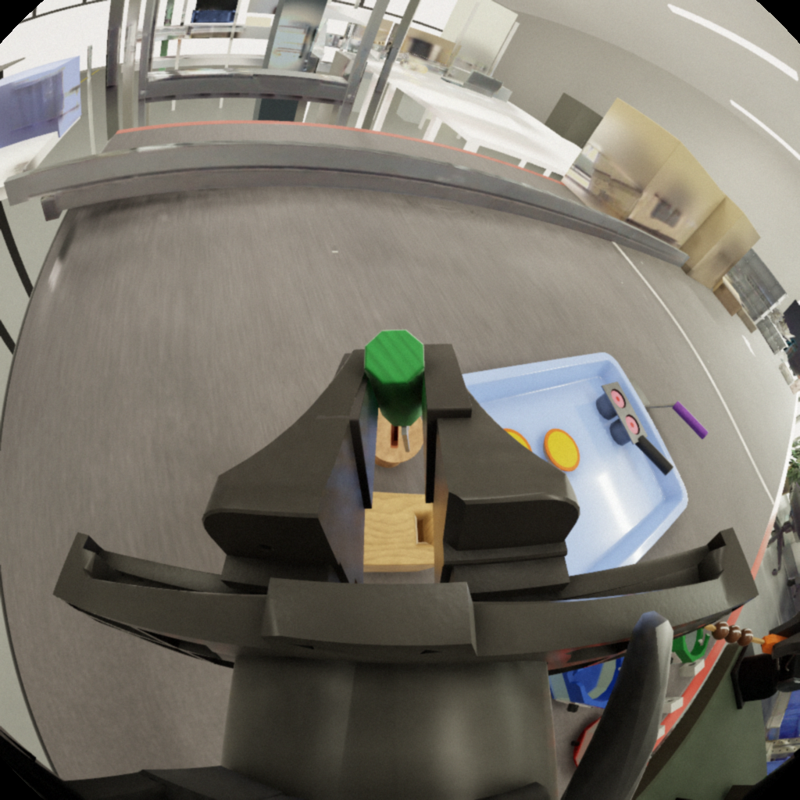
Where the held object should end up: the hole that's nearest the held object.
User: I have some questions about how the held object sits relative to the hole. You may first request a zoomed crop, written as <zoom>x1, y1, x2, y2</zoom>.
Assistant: <zoom>360, 390, 460, 490</zoom>
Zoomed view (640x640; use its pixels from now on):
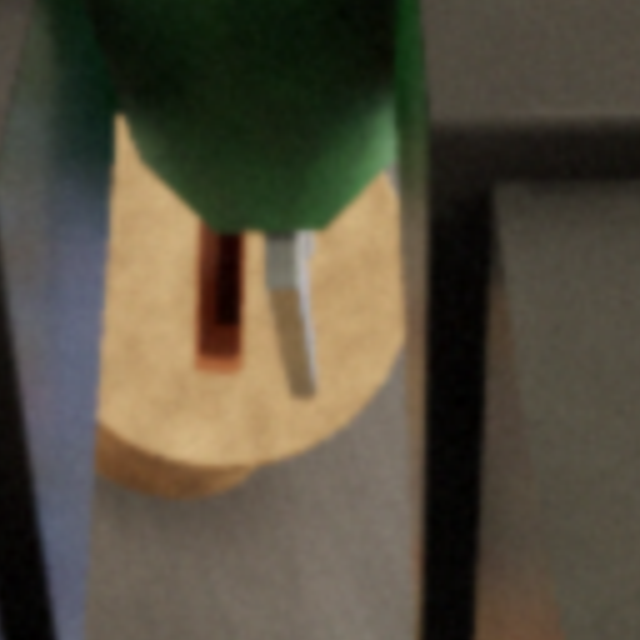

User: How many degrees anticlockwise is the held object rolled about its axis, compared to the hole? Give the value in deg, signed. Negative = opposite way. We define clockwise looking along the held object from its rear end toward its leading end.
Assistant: 3

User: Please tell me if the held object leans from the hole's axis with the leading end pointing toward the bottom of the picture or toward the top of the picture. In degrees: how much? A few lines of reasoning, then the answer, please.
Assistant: Leading end at (302, 318)
50 mm back along its center line: (282, 192)
If it were straight, that would be at (294, 378)
The difference has a component of 184.7 px toward the top of the picture
At about 14.05 px/mm, that's 184.7 / 14.05 = 13.1 mm
Its rear end leans asin(13.1 / 50) = 15° that way, so its leading end points toward the bottom of the picture
So: 15° down

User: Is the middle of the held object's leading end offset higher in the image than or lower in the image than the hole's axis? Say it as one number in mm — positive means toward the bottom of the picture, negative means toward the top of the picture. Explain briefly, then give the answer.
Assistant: Leading end at (302, 318), hole at (220, 278)
Gap along the axis ≈ 29.0 mm
Pushed straight in, it lands at (305, 294)
Its miss has a component of 16.0 px toward the bottom of the picture
Scale that way ≈ 9.58 px/mm
Offset = 16.0 / 9.58 = 1.7 mm
So: 1.7

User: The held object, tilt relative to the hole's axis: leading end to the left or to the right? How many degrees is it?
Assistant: 1° right

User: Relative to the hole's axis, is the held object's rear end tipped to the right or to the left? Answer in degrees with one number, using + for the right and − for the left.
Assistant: -1

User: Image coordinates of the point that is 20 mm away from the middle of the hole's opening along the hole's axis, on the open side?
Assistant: (211, 292)

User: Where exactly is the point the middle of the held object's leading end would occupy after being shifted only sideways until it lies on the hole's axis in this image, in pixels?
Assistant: (206, 299)
